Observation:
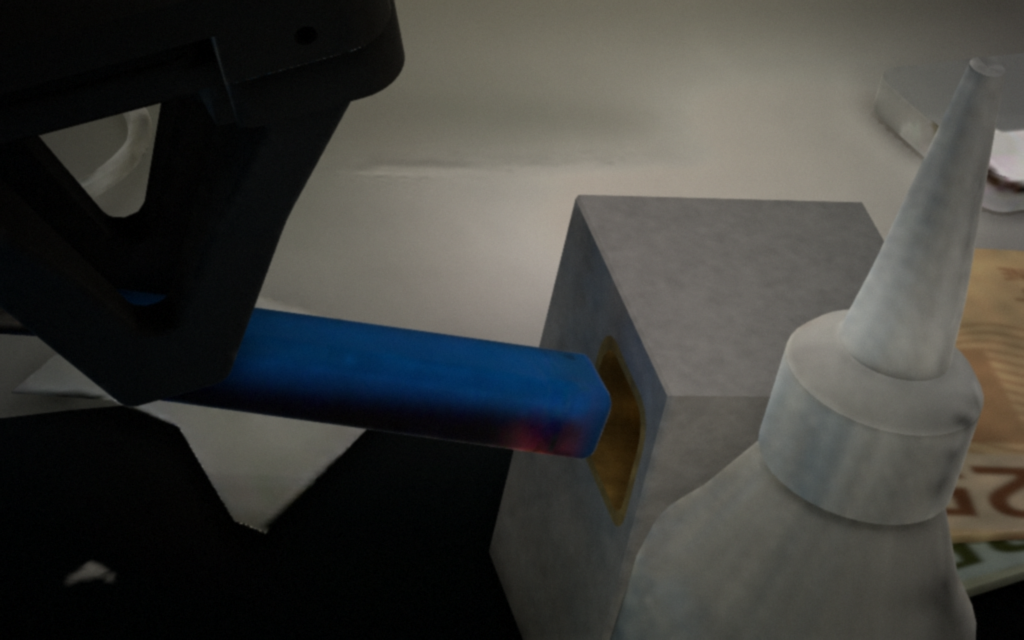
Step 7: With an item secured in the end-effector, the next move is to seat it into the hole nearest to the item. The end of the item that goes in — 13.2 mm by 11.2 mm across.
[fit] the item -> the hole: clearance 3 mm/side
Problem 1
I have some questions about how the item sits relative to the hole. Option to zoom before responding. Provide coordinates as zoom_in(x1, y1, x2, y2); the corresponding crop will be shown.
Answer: zoom_in(140, 50, 730, 640)
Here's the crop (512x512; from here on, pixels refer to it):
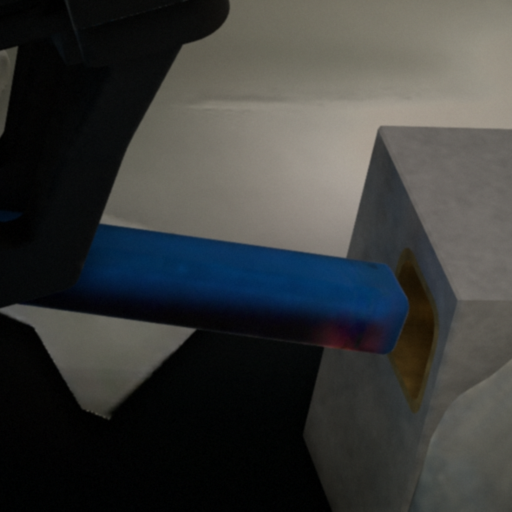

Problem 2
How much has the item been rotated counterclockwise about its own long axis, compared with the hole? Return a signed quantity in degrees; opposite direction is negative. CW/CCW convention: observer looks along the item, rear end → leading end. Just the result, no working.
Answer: +6

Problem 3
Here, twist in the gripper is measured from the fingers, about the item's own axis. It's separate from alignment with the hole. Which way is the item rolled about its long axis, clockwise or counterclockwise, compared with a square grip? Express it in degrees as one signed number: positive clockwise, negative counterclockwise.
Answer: -13

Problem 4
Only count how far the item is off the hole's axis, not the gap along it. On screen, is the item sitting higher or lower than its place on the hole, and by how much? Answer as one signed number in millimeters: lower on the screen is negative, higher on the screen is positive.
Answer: +2.8 mm

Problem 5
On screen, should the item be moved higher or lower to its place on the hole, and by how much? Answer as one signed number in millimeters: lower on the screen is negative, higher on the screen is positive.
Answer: -2.8 mm

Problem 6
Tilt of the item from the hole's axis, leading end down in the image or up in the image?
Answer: down

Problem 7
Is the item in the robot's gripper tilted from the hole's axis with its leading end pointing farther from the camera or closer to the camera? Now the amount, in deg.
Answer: farther, 7°

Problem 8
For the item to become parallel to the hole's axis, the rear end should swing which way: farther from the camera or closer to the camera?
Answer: farther

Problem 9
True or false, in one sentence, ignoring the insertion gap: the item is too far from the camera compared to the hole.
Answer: False, it is not too far from the camera.

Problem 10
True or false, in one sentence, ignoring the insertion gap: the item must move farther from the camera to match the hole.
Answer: True, it must move farther from the camera.

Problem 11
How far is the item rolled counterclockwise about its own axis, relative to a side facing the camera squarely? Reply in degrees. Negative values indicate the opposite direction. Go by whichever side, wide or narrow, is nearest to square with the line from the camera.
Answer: -28

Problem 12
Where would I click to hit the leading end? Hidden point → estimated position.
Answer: x=394, y=310

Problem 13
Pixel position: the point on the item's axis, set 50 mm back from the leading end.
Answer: x=101, y=269

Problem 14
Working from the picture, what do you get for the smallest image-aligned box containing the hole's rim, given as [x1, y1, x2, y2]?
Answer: [386, 260, 434, 398]

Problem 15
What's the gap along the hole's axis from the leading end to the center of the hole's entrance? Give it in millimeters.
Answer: 4.3 mm

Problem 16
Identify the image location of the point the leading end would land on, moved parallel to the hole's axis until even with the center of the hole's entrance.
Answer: x=420, y=310

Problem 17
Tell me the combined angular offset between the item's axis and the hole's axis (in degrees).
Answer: 9°
